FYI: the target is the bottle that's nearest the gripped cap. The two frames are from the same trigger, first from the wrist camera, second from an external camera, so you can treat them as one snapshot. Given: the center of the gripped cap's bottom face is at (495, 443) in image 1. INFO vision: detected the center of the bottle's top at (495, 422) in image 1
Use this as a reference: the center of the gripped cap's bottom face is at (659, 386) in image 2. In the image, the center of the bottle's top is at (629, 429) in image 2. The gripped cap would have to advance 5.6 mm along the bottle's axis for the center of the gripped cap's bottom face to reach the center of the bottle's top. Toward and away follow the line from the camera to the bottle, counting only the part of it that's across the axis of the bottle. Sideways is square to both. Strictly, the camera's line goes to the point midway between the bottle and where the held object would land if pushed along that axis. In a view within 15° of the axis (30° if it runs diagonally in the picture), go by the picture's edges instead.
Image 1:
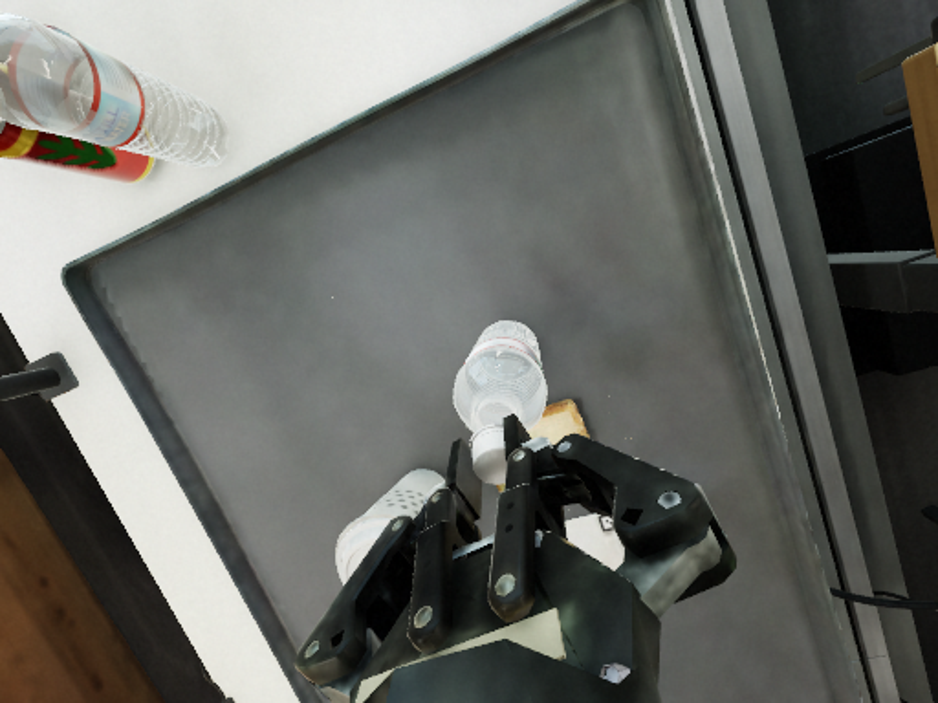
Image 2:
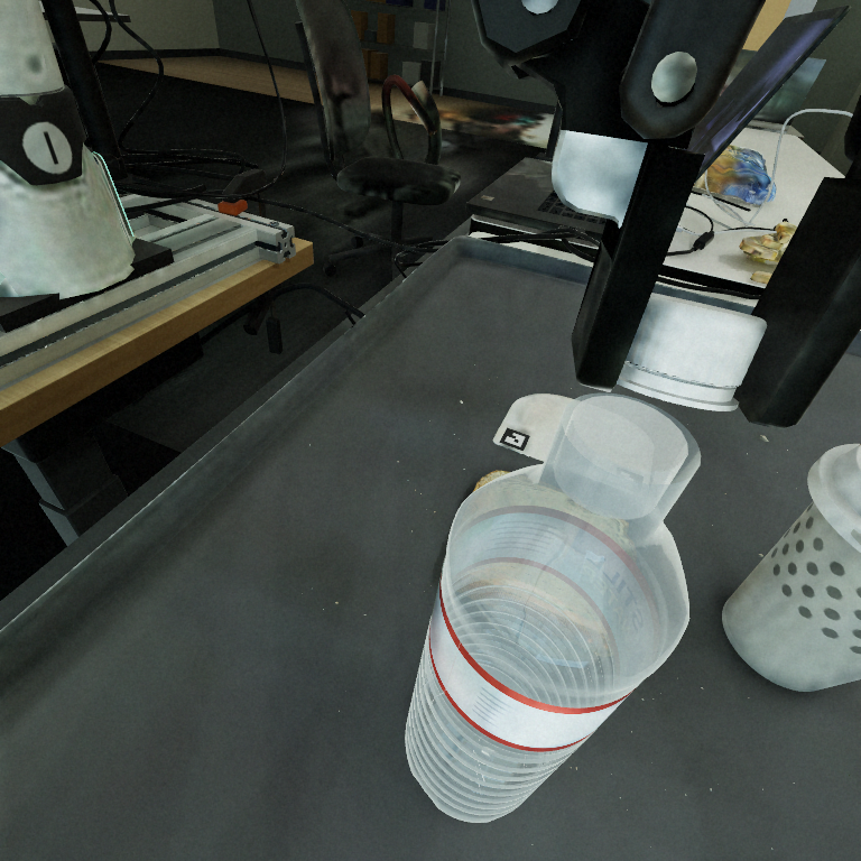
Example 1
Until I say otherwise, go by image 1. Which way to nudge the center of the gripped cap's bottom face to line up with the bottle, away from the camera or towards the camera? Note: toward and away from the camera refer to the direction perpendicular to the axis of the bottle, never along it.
towards
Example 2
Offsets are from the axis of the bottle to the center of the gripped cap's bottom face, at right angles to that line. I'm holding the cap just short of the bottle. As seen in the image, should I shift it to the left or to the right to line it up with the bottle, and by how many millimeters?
To the left, 1.4 mm
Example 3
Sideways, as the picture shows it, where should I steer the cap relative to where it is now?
Further left
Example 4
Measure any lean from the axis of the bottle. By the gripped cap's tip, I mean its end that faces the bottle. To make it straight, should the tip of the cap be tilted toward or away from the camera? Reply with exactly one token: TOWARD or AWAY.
AWAY
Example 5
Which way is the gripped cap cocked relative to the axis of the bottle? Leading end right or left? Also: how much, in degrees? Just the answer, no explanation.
left, 10 degrees
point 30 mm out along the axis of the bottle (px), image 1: (492, 447)
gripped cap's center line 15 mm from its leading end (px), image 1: (498, 464)
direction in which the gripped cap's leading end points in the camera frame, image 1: [-0.04, -0.49, 0.87]
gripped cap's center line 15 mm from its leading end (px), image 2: (689, 310)
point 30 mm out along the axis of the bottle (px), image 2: (701, 282)
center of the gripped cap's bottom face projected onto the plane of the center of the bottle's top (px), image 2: (648, 409)
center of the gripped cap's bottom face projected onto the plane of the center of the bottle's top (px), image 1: (496, 439)
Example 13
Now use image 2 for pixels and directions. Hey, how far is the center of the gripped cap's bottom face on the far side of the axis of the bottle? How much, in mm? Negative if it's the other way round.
+9.5
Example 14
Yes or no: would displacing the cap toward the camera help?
Yes
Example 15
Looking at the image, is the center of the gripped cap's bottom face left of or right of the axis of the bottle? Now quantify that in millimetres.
right, 1.5 mm
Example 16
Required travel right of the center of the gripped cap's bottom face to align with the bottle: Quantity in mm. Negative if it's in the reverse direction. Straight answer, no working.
-1.5
